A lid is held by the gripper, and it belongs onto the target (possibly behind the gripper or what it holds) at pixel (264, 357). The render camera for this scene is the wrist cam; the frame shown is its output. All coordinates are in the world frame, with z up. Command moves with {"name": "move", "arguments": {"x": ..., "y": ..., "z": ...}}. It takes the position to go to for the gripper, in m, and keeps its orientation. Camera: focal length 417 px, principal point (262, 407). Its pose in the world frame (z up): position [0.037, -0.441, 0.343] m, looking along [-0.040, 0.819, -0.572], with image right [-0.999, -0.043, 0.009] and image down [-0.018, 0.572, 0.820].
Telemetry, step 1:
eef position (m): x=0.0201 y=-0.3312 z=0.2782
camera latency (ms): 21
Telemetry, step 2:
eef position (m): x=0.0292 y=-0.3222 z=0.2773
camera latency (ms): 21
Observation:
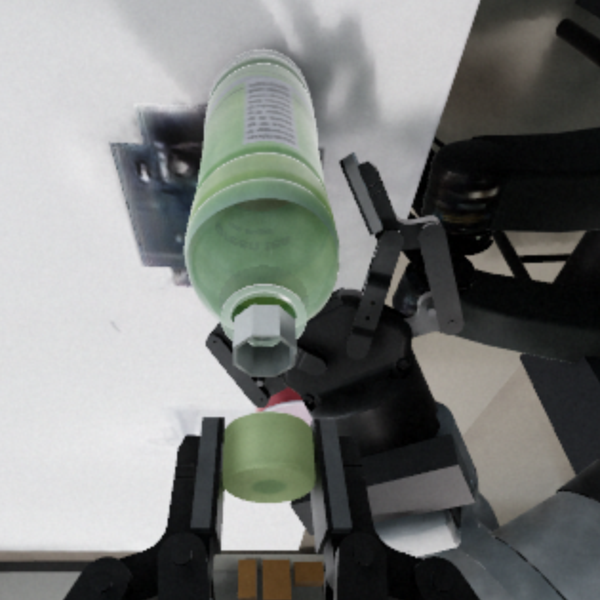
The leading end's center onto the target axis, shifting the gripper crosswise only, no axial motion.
{"name": "move", "arguments": {"x": 0.0304, "y": -0.3288, "z": 0.2773}}

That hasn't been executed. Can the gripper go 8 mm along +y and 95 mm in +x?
{"name": "move", "arguments": {"x": 0.1242, "y": -0.3142, "z": 0.2773}}

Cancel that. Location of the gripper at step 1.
x=0.0201 y=-0.3312 z=0.2782
